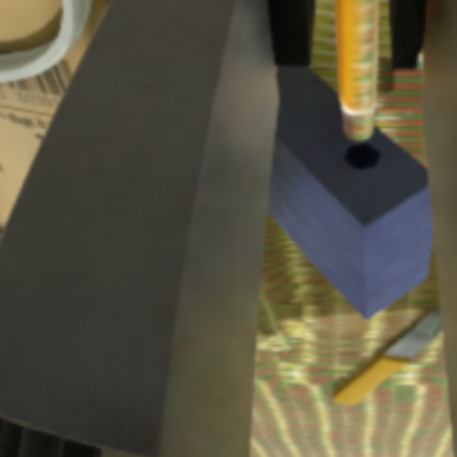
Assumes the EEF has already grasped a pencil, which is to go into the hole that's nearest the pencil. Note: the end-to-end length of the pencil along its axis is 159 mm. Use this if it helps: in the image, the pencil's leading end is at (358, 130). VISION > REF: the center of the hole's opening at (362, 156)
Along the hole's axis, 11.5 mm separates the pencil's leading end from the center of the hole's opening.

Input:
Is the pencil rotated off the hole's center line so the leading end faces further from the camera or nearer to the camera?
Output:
further

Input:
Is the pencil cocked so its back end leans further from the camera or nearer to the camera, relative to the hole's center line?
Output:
nearer

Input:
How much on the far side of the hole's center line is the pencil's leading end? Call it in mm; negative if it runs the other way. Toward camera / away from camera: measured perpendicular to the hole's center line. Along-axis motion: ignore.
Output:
-2.1

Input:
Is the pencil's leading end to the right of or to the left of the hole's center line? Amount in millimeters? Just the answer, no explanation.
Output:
left, 0.7 mm

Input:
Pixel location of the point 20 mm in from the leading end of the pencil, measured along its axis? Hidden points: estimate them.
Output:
(357, 79)

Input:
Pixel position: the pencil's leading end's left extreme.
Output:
(343, 130)

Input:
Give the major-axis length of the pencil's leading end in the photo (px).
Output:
30 px

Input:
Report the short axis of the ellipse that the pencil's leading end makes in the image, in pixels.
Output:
25 px

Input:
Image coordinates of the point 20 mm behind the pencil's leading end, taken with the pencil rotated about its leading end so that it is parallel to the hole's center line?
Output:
(357, 64)

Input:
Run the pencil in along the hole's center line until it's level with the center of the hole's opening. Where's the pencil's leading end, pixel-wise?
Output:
(359, 162)

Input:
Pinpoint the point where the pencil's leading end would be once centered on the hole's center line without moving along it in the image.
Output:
(361, 124)
